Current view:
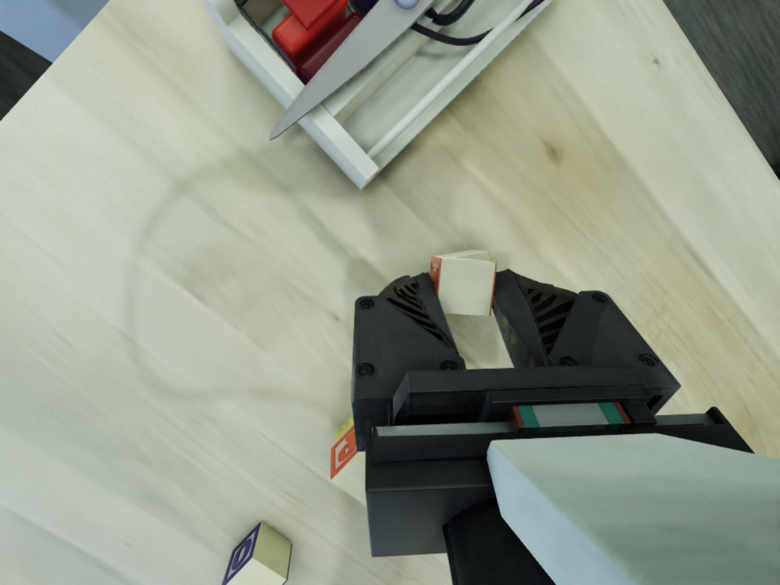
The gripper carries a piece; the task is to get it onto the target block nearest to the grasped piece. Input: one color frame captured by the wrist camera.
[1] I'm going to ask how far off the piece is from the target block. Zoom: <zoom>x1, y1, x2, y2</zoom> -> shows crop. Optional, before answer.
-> <zoom>390, 200, 540, 350</zoom>
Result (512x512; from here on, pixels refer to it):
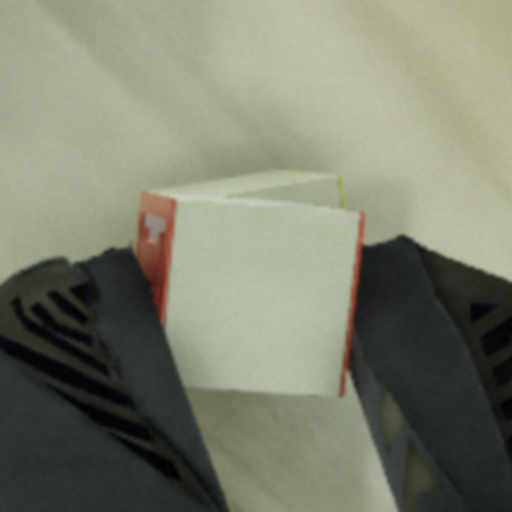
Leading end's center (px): [216, 278]
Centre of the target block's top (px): [272, 267]
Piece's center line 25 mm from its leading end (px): [253, 296]
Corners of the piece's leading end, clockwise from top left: [140, 190], [308, 203], [290, 364], [125, 353]
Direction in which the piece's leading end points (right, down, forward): [-0.05, -0.14, 0.99]
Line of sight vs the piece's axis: 15°
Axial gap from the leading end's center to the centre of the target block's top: 2.8 mm
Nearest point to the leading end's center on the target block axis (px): [278, 269]
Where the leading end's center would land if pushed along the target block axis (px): [211, 276]
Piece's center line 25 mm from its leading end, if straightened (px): [269, 298]
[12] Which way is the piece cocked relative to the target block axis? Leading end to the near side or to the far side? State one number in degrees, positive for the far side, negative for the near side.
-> 6
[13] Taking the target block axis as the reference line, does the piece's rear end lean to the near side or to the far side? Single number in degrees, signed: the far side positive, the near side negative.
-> -6
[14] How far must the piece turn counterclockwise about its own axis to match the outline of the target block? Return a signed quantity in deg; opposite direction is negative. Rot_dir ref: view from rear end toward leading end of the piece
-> 13
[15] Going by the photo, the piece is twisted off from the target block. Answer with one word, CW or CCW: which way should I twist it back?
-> CCW
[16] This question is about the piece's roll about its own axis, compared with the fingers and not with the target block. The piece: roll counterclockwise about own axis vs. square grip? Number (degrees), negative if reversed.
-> -5
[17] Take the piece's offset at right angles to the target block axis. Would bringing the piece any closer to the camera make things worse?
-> Yes
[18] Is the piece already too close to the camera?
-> Yes
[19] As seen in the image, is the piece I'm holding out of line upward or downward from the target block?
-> downward
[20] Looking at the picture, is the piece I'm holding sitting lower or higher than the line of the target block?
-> lower
